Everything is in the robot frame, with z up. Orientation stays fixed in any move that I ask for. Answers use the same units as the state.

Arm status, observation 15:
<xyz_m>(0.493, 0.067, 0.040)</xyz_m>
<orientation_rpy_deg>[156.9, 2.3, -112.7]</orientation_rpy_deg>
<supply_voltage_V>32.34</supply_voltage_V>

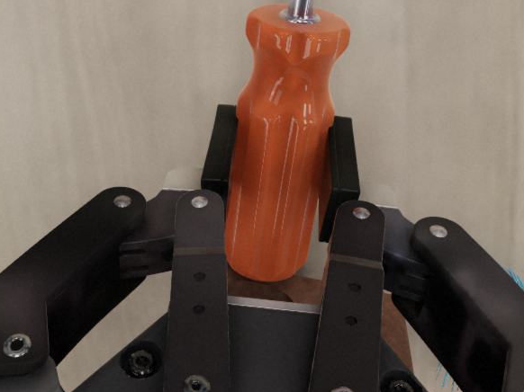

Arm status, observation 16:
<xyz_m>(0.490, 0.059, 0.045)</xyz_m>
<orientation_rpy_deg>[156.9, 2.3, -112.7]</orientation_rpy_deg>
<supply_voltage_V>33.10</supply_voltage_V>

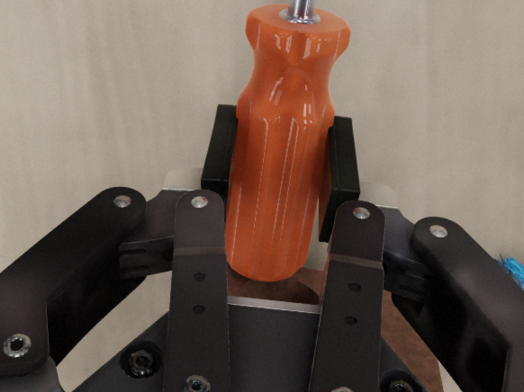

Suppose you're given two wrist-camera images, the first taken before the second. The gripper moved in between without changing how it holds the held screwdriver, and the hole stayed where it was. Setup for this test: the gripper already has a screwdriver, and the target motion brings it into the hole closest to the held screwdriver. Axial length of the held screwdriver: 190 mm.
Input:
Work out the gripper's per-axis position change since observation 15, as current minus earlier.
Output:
(-0.003, -0.008, 0.005)
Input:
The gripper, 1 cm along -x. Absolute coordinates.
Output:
(0.480, 0.059, 0.045)
